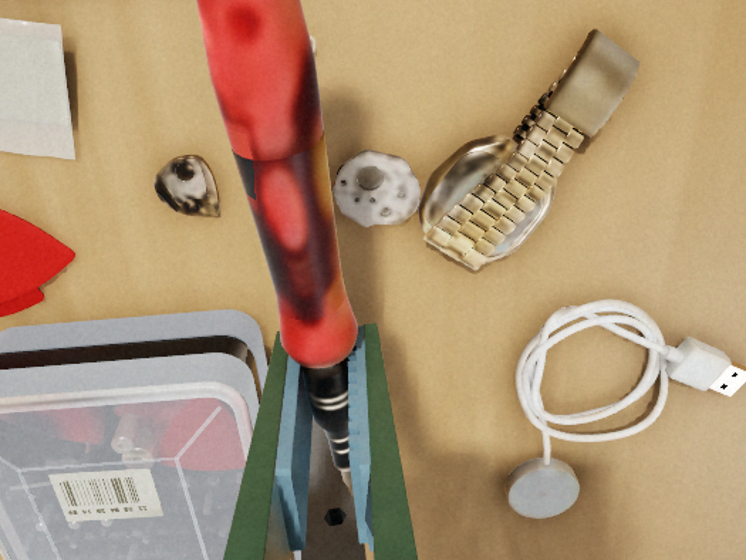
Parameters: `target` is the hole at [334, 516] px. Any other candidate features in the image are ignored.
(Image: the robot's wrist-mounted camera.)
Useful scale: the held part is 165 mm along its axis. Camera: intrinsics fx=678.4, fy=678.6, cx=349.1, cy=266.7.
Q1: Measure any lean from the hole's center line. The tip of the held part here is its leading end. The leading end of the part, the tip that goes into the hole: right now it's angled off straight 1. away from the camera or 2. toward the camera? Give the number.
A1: 1

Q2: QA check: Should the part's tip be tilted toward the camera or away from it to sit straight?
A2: The tip should be tilted 11.1° toward the camera.

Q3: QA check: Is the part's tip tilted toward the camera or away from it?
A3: The tip is tilted 11.1° away from the camera.

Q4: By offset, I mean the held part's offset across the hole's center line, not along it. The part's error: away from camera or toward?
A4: Away from the camera.

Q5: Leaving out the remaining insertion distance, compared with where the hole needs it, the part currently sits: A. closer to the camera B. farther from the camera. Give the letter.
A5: B

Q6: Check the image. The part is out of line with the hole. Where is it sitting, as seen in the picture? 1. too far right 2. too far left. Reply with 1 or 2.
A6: 1
